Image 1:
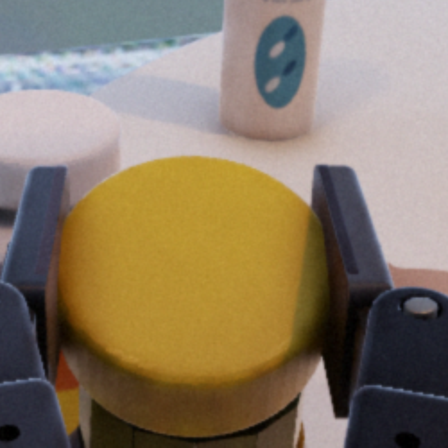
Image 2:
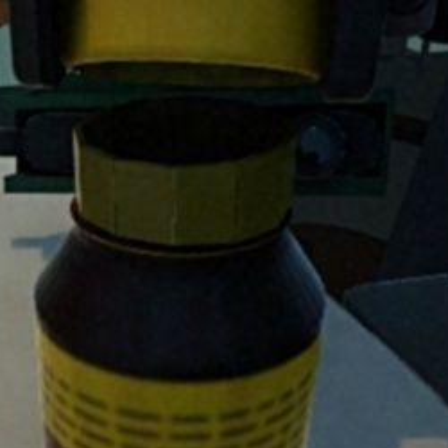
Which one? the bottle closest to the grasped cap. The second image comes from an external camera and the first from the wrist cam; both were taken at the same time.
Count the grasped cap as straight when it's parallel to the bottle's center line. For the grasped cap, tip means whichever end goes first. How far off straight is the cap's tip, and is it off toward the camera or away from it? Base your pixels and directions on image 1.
20°, away from the camera
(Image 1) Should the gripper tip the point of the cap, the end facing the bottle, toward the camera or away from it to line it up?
Toward the camera
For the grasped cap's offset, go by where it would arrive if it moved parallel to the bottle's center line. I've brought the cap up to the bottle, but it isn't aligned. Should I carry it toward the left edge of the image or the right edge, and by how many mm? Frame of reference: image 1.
The right edge, 0.7 mm
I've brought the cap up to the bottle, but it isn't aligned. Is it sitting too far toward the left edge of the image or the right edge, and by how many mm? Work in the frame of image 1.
The left edge, 0.7 mm
